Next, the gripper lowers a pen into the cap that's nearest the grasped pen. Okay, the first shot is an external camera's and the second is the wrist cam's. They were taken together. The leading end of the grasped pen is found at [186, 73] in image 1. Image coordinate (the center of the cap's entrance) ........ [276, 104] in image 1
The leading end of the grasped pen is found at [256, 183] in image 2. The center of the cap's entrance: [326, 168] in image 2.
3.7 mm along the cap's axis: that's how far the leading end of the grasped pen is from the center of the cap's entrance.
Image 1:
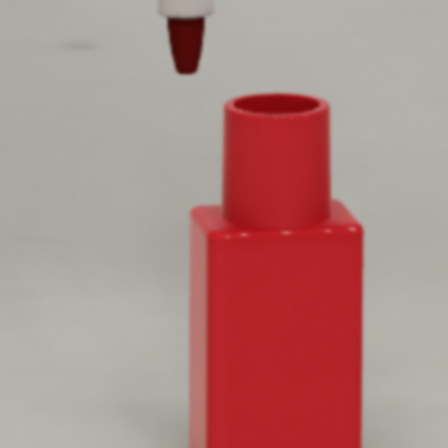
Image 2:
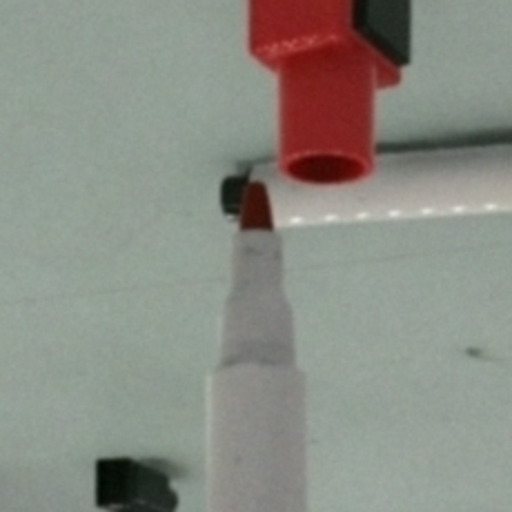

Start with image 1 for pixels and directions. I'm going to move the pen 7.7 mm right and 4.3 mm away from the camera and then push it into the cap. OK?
Yes. It's already straight, so go ahead.
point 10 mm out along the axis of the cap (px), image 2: [326, 270]
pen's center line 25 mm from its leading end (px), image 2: [257, 450]
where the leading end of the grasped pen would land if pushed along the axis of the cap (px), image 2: [256, 144]
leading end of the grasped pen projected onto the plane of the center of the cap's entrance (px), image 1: [186, 115]
